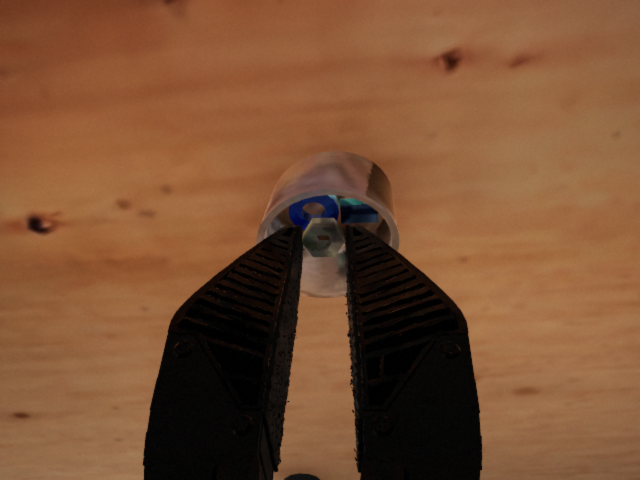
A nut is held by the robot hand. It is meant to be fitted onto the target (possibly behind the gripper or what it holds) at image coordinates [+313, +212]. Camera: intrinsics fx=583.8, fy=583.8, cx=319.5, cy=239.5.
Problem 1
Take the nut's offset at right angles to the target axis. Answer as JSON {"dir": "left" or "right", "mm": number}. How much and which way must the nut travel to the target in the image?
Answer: {"dir": "left", "mm": 3}
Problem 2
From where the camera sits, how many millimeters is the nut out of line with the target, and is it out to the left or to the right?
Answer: 3 mm, to the right
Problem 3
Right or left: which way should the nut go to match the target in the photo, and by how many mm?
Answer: Left, 3 mm
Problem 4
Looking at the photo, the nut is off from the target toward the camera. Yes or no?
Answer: No
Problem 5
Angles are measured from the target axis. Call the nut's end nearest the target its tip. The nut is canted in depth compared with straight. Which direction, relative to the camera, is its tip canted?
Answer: Away from the camera
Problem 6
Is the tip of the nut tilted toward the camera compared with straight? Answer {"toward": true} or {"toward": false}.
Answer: {"toward": false}
